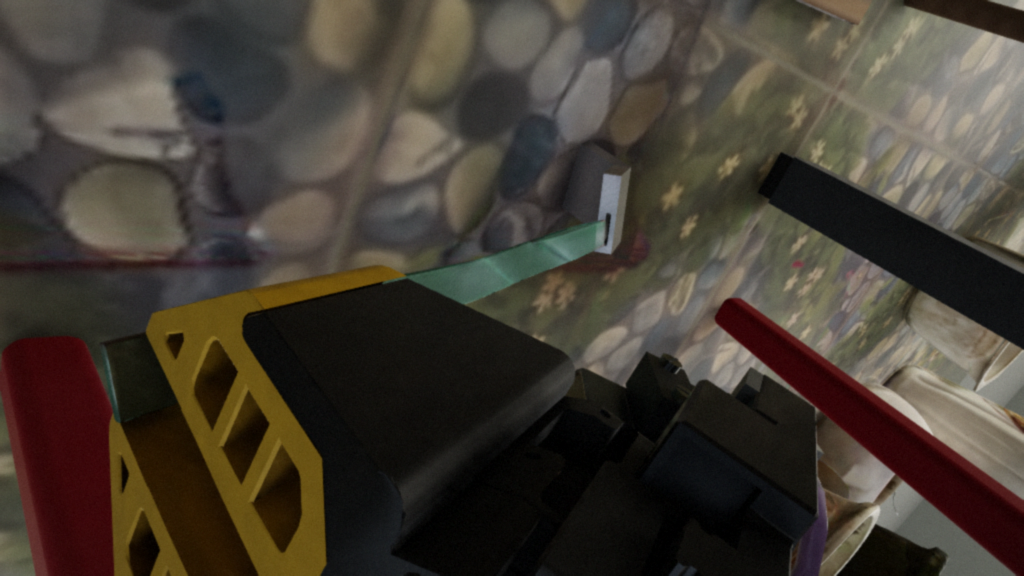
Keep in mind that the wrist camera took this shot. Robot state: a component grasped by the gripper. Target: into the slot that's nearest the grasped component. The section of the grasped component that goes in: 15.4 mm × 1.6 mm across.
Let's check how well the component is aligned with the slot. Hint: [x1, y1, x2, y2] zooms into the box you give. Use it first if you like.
[560, 190, 660, 290]
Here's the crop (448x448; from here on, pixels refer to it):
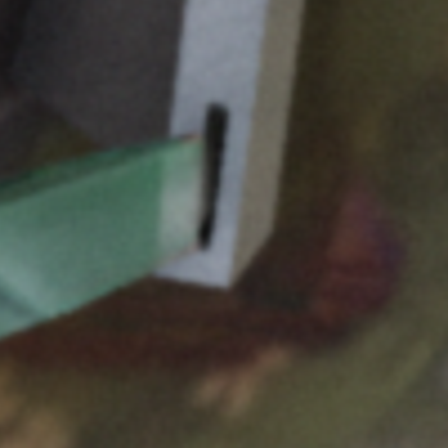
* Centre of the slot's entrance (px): (209, 177)
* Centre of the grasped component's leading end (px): (195, 192)
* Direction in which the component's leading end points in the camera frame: [0.40, -0.16, 0.90]
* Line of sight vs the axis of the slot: 17°
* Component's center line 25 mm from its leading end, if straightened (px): (151, 242)
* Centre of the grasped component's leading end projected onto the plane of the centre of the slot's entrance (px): (197, 190)
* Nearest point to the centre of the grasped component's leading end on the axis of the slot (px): (207, 180)
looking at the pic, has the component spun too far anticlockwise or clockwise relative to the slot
anticlockwise
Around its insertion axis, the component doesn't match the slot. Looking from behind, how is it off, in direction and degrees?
Counter-clockwise by 6°
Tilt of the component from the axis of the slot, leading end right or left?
Right
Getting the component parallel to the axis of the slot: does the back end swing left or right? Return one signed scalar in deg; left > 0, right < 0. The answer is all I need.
-5
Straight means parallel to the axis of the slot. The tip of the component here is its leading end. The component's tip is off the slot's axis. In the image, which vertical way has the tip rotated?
Down
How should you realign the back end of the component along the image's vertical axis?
Tilt it down
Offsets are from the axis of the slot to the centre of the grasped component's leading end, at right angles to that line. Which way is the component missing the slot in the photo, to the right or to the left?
It's missing it to the left.
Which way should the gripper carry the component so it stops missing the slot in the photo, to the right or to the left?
It should carry it to the right.
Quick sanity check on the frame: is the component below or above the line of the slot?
Below
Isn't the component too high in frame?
No
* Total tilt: 9°
